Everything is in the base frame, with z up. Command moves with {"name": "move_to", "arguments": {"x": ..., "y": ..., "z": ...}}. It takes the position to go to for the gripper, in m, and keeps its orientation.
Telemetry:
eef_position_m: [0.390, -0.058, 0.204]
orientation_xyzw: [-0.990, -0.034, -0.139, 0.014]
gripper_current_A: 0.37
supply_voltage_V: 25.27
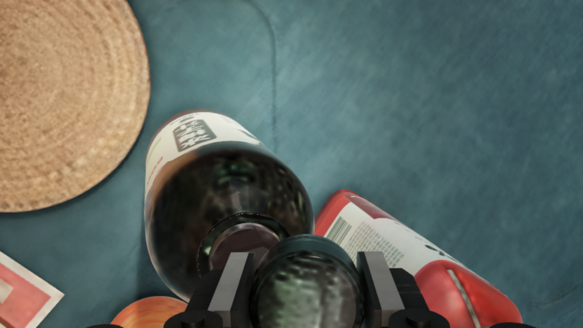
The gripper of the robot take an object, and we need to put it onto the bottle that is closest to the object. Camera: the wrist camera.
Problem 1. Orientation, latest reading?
[-0.990, -0.034, -0.139, 0.014]

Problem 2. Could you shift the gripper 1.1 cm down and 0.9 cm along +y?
{"name": "move_to", "arguments": {"x": 0.390, "y": -0.049, "z": 0.193}}
